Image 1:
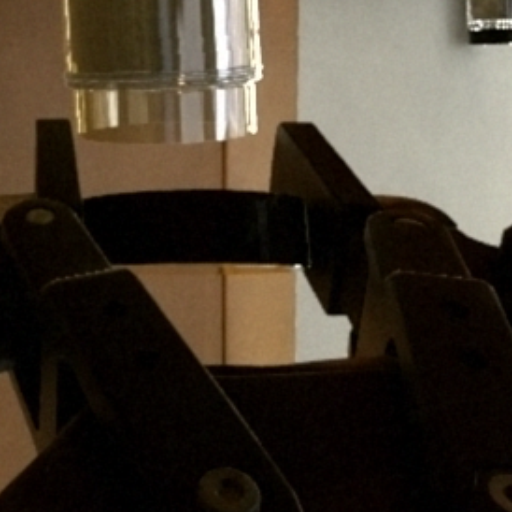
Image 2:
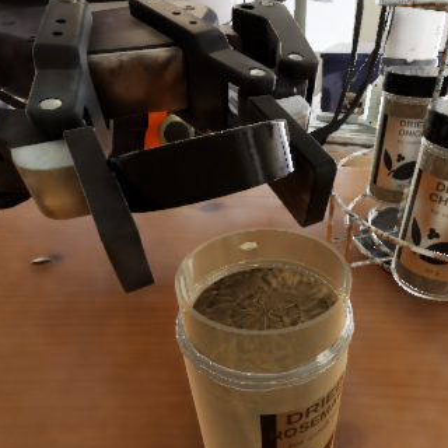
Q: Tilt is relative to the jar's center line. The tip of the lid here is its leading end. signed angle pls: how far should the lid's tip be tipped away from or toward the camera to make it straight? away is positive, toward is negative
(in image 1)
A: -19°
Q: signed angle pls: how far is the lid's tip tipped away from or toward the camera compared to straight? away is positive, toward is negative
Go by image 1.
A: +19°
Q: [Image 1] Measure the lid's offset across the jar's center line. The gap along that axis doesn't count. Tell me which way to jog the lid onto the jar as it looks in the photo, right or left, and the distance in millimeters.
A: Left, 3.4 millimeters
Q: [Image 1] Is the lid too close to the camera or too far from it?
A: Too close
